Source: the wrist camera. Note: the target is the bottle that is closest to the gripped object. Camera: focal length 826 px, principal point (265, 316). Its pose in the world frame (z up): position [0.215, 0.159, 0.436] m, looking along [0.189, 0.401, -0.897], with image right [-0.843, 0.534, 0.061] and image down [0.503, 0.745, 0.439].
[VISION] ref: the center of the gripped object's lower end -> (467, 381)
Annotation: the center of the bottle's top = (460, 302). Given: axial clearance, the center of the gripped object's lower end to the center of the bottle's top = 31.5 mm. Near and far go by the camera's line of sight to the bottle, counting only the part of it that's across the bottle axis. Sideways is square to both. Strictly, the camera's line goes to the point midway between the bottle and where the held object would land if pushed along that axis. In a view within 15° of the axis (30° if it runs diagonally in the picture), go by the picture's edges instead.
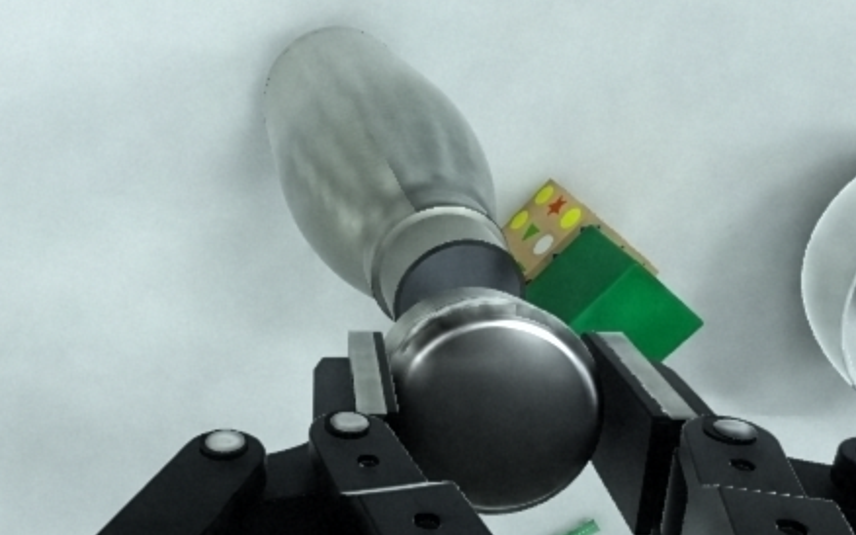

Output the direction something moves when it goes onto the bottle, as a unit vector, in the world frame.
[0.00, 0.00, -1.00]
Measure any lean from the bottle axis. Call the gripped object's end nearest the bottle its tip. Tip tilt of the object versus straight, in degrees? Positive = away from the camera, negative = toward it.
+19°
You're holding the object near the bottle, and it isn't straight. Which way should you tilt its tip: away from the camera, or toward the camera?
toward
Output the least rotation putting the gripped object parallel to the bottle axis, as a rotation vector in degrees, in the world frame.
[-19, 4, 0]
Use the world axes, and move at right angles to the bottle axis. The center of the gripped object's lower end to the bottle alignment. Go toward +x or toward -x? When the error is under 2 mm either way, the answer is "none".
-x
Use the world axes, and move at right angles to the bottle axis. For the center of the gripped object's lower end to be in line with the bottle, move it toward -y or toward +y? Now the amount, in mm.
+y, 1 mm
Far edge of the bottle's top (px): (488, 351)
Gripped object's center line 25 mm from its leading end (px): (495, 411)
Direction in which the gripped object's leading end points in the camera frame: [0.05, -0.14, 0.99]
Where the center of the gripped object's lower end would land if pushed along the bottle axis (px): (431, 314)
